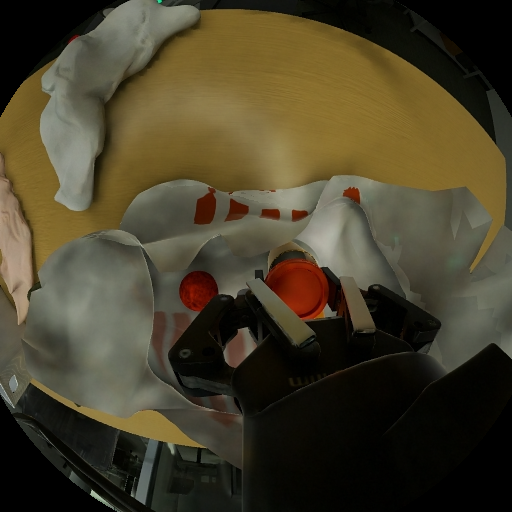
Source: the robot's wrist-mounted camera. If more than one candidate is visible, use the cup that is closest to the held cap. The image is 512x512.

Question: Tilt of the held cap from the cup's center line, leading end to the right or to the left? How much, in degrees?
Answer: 1.9° right

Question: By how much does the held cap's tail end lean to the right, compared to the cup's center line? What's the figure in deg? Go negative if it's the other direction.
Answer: -1.9

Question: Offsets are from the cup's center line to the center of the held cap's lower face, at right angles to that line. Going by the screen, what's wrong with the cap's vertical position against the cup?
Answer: It's low

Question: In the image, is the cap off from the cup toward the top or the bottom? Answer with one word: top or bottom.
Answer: bottom

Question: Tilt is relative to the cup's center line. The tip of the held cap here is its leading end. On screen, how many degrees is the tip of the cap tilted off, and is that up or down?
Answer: 7.4°, down

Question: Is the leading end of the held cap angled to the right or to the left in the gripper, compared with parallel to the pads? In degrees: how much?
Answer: 1.7° left

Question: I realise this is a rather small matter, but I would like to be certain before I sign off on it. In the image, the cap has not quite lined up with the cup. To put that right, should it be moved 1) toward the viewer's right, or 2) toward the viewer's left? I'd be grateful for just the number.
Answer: 1

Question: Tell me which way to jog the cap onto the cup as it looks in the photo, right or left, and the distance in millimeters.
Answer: Right, 4 millimeters

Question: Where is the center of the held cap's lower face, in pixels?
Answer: (295, 291)

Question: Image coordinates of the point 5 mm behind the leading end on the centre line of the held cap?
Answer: (297, 293)

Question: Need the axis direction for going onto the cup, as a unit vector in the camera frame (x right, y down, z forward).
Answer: [-0.08, -0.27, 0.96]

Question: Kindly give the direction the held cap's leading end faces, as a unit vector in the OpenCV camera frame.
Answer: [-0.04, -0.14, 0.99]

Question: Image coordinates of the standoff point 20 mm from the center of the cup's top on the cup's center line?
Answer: (300, 283)

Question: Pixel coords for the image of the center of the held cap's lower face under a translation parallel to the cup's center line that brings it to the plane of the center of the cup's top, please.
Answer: (289, 280)
